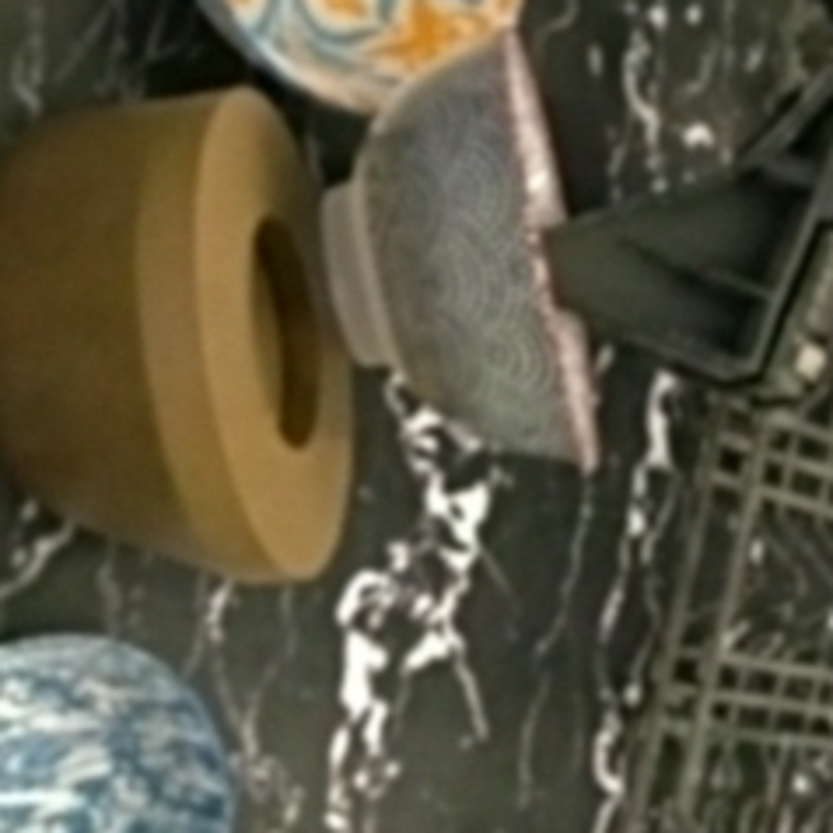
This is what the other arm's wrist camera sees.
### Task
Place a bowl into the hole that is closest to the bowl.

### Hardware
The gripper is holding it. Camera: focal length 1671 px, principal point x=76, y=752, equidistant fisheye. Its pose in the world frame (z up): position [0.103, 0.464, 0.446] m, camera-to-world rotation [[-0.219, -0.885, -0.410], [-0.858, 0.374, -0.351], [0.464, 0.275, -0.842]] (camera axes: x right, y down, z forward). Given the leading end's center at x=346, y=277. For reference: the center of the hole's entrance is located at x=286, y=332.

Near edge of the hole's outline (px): x=250, y=338
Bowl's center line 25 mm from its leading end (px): x=435, y=261
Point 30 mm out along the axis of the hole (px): x=395, y=319
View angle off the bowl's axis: 79.1°

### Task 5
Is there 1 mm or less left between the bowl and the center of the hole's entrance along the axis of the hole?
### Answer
No
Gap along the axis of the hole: 14 mm
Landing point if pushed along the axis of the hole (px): x=297, y=283
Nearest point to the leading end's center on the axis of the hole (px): x=336, y=326

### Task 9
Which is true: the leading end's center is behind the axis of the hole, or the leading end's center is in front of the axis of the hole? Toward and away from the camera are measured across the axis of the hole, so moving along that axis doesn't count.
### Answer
Behind

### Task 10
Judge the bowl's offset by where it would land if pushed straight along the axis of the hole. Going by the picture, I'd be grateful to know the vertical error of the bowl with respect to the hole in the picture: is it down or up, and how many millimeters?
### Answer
Up, 13 mm

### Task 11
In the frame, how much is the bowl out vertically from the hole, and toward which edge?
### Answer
13 mm, toward the top edge

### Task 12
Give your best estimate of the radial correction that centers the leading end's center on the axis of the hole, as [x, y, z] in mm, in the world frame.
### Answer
[-9.1, 15.1, 12.8]

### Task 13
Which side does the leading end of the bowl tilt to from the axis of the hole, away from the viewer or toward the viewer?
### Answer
Toward

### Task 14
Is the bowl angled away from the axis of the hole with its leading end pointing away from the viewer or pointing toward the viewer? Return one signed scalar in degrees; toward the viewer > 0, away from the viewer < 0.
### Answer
3.0

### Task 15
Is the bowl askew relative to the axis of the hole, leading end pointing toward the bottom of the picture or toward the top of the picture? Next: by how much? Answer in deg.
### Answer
3.3° down

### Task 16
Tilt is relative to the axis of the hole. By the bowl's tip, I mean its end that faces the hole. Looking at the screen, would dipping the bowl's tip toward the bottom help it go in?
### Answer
No

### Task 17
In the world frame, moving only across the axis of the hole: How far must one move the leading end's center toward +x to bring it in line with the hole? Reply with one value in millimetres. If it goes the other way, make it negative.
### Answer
-9

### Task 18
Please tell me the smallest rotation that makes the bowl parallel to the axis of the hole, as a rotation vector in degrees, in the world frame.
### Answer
[-4, -2, -2]
